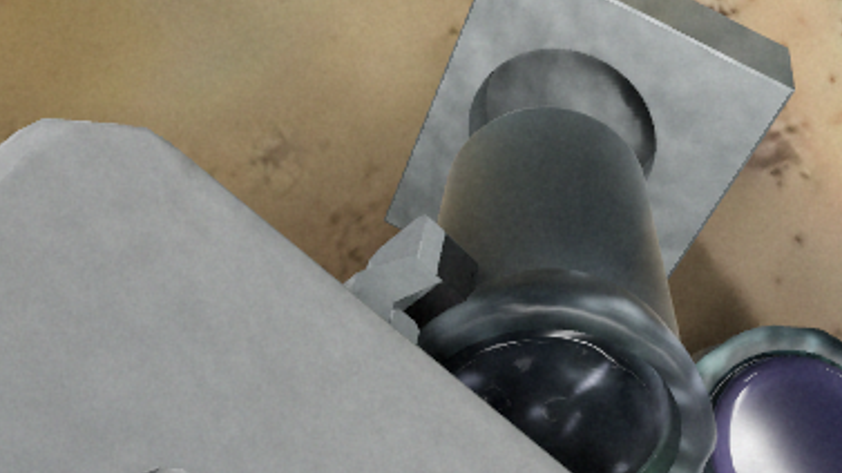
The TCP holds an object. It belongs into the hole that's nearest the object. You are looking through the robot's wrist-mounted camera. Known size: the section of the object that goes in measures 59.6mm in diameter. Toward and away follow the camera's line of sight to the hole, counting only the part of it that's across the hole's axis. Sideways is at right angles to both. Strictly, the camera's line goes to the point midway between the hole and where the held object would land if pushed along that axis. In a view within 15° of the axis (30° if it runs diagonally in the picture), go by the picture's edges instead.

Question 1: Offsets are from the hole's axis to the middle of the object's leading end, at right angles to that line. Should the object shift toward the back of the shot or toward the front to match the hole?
Toward the front
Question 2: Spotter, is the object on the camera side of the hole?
No
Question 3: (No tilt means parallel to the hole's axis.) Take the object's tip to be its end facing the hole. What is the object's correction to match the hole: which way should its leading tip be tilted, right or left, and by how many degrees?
Right, 12 degrees
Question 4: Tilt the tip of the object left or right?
Right
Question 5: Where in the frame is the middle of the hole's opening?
[559, 139]
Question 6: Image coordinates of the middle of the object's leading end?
[545, 192]
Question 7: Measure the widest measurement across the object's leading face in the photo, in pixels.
192 px
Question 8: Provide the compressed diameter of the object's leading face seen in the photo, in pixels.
166 px
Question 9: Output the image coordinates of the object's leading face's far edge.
[512, 266]
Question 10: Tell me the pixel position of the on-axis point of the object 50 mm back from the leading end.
[545, 293]
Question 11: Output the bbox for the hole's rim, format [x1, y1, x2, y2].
[468, 48, 655, 222]
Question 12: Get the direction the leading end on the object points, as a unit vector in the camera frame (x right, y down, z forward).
[0.01, -0.45, 0.90]
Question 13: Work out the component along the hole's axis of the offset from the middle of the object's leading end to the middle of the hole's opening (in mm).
17.0 mm
